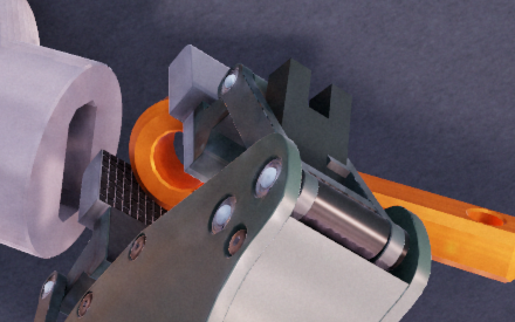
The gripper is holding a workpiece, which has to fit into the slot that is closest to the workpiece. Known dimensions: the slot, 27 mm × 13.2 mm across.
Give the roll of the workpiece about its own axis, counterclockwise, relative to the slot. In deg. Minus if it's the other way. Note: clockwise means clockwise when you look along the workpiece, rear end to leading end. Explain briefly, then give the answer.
Across its leading end, its midline runs from (132, 162) to (140, 111)
Matched to the slot, that would run from (133, 162) to (139, 111)
So it's rolled about 2° clockwise
=> -2
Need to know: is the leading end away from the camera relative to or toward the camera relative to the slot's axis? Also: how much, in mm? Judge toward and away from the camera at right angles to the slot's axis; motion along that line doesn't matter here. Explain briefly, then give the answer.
Leading end at (136, 136), slot at (77, 161)
Gap along the axis ≈ 9.8 mm
Pushed straight in, it lands at (96, 125)
Its miss has a component of 7.4 px away from the camera
Scale that way ≈ 1.72 px/mm
Offset = 7.4 / 1.72 = 4.3 mm
=> Away, 4.3 mm
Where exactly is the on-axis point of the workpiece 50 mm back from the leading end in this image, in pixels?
(360, 204)
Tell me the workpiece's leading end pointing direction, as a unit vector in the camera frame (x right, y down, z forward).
[-0.88, -0.25, 0.41]
